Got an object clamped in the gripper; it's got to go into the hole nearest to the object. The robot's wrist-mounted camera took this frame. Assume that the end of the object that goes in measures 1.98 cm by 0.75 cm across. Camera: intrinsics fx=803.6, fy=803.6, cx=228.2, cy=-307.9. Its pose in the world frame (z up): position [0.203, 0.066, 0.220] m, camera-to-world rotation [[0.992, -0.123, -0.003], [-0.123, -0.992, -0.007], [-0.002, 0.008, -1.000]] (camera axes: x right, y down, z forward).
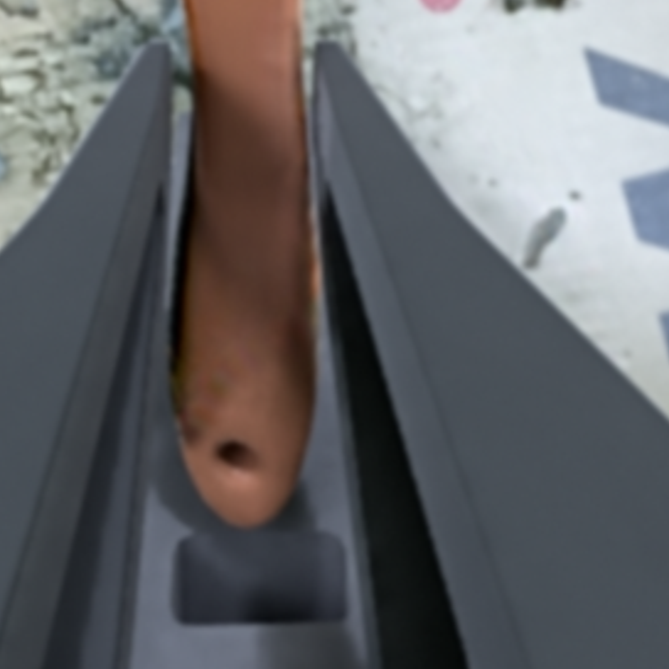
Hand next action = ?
Tilt the object's rear end 10° further from the camera, pivoting on its leading end. Roll it 13° anticlockwise, as seen from its rear end. Shift the object 2.0 mm to the right and 5.2 mm nearer to the camera. Then slide it straight in.

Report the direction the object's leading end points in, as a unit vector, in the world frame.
[-0.11, -0.98, -0.17]

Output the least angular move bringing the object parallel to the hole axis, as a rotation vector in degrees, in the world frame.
[-10, 1, 0]

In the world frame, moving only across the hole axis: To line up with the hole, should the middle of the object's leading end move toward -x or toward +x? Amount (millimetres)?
1.9 mm +x

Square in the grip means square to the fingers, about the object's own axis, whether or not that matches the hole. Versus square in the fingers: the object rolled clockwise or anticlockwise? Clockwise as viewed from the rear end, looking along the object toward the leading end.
clockwise

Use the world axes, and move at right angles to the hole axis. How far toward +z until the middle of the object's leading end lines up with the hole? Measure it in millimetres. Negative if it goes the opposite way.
5.2

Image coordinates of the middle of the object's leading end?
[244, 502]

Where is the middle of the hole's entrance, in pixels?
[260, 576]

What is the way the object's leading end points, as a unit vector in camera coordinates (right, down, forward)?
[0.01, 0.98, 0.17]

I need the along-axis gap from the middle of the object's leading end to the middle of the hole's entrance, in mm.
4.5

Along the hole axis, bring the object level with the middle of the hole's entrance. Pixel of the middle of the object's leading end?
[244, 534]
